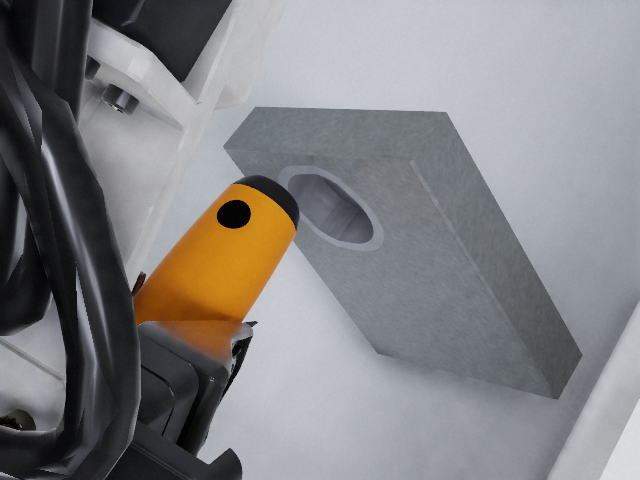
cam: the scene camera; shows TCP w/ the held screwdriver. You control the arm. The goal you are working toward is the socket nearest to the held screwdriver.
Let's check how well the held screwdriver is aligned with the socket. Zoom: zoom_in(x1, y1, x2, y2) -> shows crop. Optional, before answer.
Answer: zoom_in(160, 50, 480, 370)
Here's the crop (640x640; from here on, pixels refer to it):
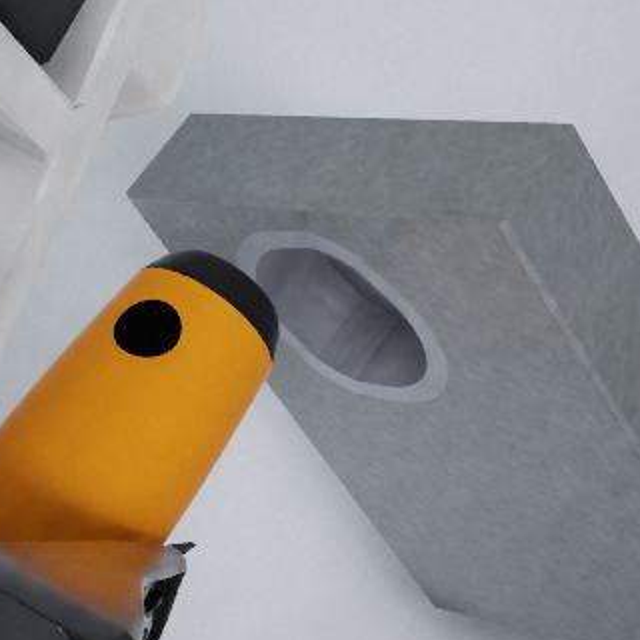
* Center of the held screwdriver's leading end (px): [226, 291]
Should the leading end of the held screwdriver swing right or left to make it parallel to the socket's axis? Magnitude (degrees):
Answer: Right, 1 degree
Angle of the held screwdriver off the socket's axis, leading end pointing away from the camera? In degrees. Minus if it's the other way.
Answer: 0
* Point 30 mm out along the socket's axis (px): [222, 480]
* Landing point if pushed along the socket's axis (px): [270, 233]
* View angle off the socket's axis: 64 degrees
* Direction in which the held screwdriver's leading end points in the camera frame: [0.52, -0.75, 0.41]
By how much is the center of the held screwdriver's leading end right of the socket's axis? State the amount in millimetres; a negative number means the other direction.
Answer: -14.9
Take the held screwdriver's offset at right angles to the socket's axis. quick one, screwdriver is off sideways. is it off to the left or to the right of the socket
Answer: to the left
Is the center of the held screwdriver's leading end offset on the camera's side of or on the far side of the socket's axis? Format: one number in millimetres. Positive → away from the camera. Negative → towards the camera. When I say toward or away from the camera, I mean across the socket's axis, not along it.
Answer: -8.4
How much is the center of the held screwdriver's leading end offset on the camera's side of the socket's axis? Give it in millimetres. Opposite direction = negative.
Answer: 8.4
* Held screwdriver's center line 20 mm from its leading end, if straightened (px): [142, 400]
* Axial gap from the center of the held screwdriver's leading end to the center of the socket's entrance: 10.9 mm
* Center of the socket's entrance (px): [340, 319]
